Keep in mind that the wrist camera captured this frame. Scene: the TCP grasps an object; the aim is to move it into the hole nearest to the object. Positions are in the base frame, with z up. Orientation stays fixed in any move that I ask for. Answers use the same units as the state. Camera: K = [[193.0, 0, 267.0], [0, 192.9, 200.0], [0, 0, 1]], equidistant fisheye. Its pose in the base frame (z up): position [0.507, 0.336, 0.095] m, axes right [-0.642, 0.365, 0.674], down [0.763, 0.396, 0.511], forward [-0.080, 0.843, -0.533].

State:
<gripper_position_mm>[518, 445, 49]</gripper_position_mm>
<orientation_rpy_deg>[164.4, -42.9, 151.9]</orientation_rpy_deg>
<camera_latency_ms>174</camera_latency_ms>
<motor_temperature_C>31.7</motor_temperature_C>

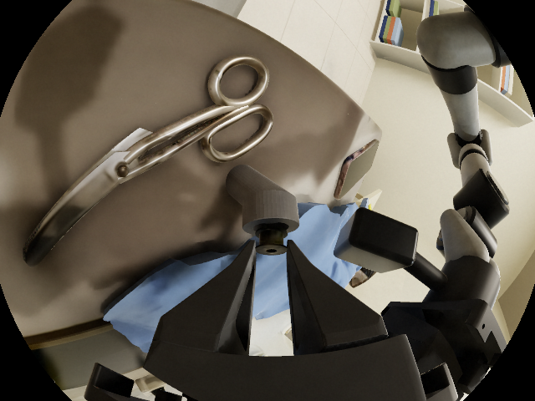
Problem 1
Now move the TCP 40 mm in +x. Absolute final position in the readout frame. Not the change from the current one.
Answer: [558, 445, 49]
